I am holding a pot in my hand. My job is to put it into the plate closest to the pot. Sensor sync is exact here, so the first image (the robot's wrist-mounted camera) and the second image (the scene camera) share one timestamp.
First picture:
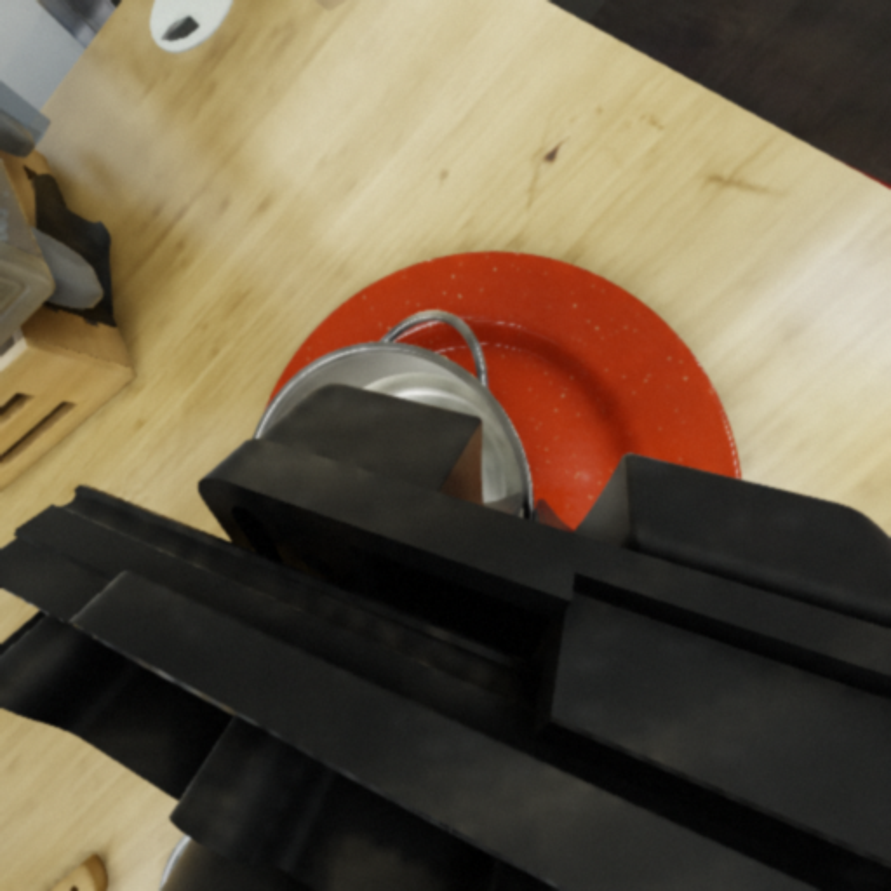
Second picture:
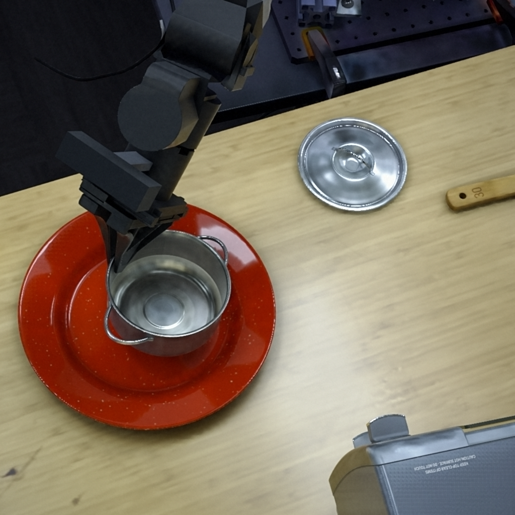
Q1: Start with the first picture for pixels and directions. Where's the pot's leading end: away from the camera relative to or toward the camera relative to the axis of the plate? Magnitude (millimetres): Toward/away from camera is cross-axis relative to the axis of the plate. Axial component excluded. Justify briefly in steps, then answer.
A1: The first picture: leading end at (420, 487), plate at (455, 486)
The second picture: leading end at (163, 310), plate at (147, 306)
Let g be the gap along the axis, d the offset away from the first picture's camera, and s the offset downward in the first picture
s ≈ 0.4 mm
In the first picture it looks 17.9 mm out along the axis: 0.23 g + 0.97 d = 17.9
In the second picture it looks -3.6 mm out along the axis: 0.44 g - 0.36 d + 0.83 s = -3.6
Solving: g = 5.2 mm, d = 17.2 mm
Answer: Away, 17.2 mm
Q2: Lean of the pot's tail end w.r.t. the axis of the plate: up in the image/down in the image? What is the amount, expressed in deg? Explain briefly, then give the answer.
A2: Leading end at (420, 487)
10 mm back along its center line: (413, 489)
If it were straight, that would be at (414, 487)
The difference has a component of 2.1 px down in the image
At about 2.04 px/mm, that's 2.1 / 2.04 = 1.0 mm
Its tail end leans asin(1.0 / 10) = 6° that way, so its leading end points up in the image
Answer: Down, 6°
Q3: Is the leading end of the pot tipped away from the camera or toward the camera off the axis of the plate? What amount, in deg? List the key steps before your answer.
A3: If it were straight, the pot would be seen about 19° from end-on
It's seen about 21° from end-on
Its tail end leans 21 - 19 = 2° away from the camera, so its leading end points toward the camera
Answer: Toward, 2°
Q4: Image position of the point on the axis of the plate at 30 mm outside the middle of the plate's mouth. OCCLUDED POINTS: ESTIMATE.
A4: (439, 486)
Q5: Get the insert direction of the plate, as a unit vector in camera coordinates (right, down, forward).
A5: [0.25, 0.11, 0.96]
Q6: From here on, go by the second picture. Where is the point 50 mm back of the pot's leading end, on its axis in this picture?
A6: (168, 284)
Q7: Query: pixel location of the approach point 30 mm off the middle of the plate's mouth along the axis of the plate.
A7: (147, 293)
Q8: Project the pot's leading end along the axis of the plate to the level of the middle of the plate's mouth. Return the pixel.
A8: (163, 312)
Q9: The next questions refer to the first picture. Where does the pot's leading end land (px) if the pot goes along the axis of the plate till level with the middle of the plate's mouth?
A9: (423, 487)
